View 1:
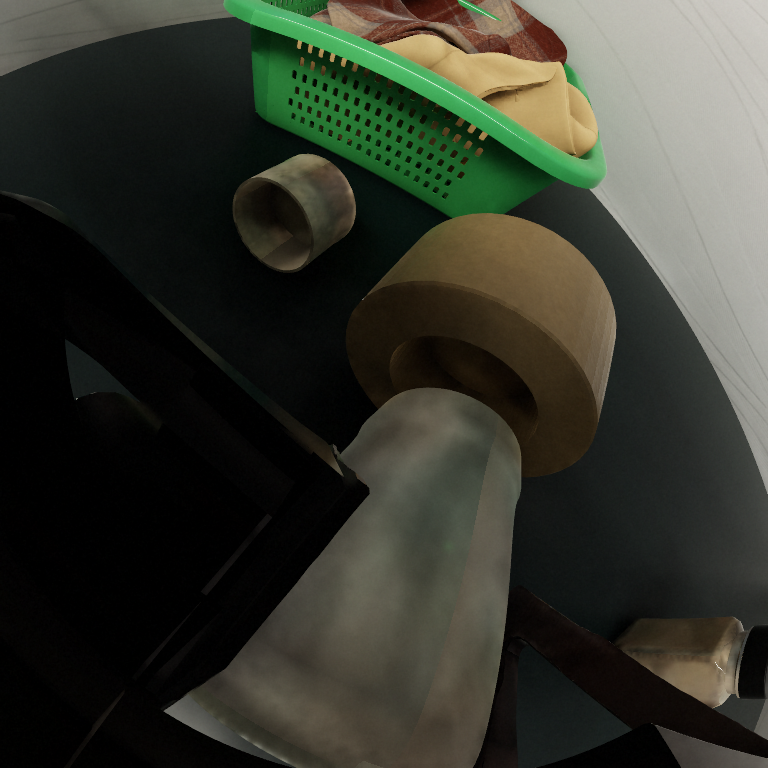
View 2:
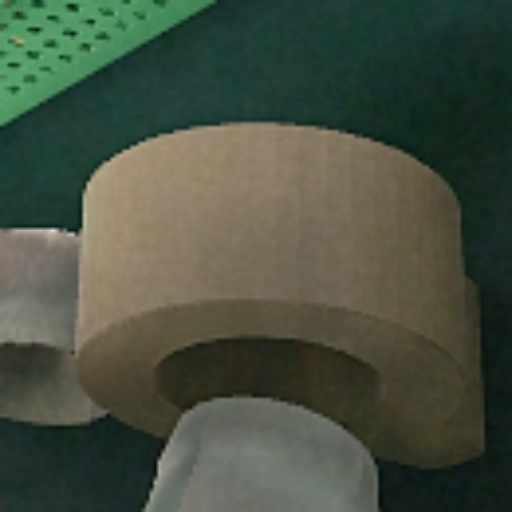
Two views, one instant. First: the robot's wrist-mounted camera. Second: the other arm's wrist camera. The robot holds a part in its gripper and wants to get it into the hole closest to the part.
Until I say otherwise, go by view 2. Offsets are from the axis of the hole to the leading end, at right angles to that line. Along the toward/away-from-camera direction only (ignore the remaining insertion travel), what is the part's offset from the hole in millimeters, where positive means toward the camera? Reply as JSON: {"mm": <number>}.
{"mm": 3.2}
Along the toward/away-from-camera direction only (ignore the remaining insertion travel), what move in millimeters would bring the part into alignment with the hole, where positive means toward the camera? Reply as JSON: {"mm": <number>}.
{"mm": -3.2}
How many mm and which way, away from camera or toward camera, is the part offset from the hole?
3.2 mm toward the camera.
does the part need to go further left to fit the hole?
yes
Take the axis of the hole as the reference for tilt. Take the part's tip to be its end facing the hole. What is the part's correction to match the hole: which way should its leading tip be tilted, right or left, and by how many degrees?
Left, 10 degrees
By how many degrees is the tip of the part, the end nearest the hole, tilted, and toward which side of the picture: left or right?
10° to the right
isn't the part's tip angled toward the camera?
no
